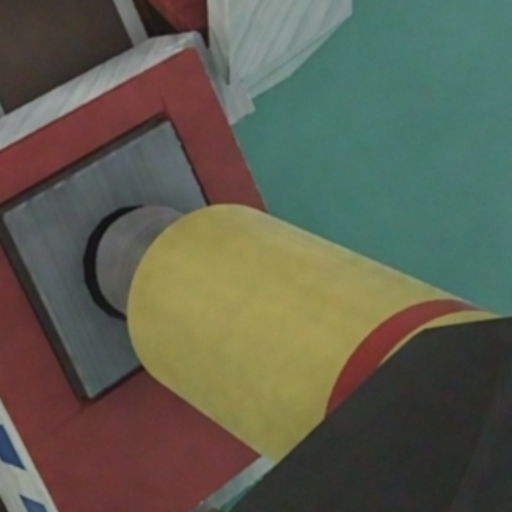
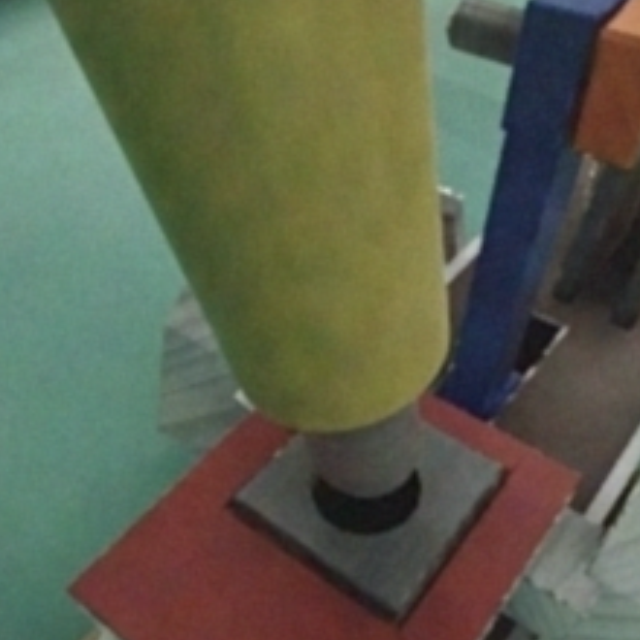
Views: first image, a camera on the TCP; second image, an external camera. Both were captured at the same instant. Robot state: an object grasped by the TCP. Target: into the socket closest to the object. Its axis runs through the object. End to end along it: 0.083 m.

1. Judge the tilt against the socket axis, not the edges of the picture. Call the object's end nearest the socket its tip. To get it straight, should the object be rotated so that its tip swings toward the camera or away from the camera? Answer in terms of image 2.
Toward the camera

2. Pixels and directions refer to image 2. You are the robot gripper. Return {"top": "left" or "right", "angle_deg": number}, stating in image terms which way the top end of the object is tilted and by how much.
{"top": "left", "angle_deg": 11}

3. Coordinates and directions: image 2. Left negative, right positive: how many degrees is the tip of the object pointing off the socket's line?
11°

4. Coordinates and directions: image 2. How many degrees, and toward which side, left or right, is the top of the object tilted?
11 degrees, left

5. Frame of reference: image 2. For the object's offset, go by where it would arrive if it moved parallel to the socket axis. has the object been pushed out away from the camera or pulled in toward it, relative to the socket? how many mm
pushed out away from the camera, 1.9 mm

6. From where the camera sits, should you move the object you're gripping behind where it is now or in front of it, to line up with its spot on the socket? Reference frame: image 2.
In front
